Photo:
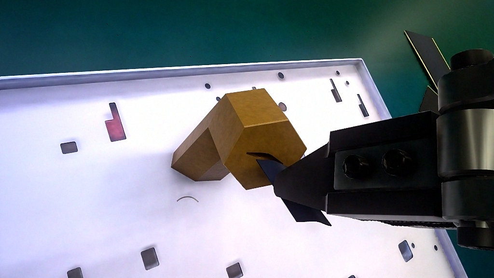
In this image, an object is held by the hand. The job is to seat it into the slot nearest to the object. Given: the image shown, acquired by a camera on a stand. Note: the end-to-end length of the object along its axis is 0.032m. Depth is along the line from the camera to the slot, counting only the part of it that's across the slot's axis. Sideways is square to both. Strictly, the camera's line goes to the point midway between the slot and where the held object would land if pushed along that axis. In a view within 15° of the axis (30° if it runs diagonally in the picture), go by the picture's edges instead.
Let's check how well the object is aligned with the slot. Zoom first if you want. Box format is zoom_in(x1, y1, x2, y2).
zoom_in(230, 140, 350, 260)
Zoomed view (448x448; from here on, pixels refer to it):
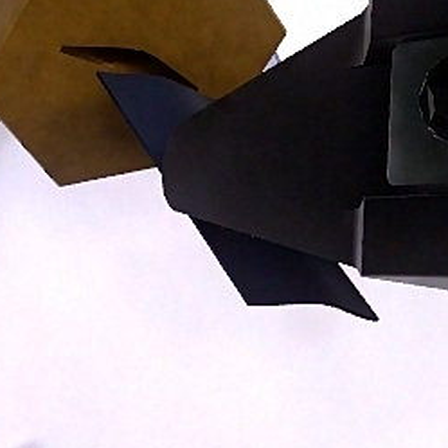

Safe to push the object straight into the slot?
No. Tilt the object's back end 3 deg left and 5 deg to the near side, pivoting on its leading end. Shift the object 1.1 mm left and 1.1 mm to the near side. Then slide it straight in.

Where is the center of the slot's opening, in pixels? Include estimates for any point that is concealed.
(135, 62)

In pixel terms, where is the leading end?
(160, 82)

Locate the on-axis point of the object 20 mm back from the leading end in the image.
(253, 215)

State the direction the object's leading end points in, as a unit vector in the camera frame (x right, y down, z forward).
[-0.36, -0.54, 0.76]

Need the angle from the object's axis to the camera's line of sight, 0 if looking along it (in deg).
46

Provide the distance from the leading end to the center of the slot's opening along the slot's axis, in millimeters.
3.2

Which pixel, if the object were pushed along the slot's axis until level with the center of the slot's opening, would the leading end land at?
(149, 64)
